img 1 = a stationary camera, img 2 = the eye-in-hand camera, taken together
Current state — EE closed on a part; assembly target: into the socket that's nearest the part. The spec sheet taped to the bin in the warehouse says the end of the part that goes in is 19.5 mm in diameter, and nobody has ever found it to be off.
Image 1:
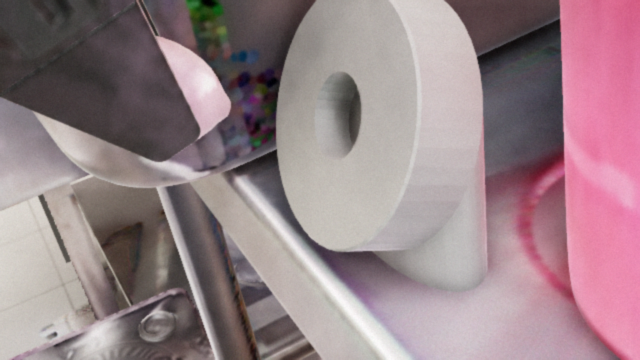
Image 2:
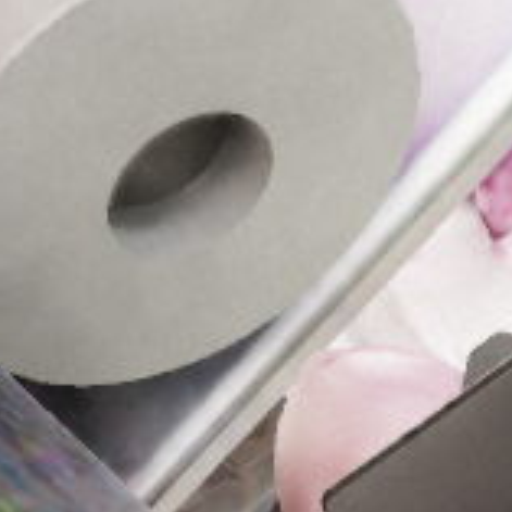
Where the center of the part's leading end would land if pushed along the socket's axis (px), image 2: [191, 191]
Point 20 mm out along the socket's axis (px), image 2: [280, 306]
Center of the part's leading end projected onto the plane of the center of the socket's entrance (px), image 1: [336, 116]
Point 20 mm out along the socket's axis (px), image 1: [260, 110]
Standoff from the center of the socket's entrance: 27.8 mm
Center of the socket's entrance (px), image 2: [192, 188]
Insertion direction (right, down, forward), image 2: [-0.55, -0.60, 0.58]

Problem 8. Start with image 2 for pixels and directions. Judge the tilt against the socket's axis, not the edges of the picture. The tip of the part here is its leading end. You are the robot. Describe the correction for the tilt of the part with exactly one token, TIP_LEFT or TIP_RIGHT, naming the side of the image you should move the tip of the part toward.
TIP_LEFT

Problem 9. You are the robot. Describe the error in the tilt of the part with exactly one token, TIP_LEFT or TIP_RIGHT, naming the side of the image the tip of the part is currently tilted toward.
TIP_RIGHT
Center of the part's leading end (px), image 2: [318, 361]
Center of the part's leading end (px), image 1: [228, 108]
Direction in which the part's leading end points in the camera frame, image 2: [-0.50, -0.55, 0.67]
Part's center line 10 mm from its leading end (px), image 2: [367, 429]

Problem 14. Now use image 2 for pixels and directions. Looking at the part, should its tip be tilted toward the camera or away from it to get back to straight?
toward

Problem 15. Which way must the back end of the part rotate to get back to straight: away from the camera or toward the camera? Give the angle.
Away from the camera, 7°
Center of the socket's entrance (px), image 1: [336, 116]

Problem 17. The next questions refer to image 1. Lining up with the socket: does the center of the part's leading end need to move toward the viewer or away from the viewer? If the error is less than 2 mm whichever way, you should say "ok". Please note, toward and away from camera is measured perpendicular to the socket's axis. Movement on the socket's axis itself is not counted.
ok
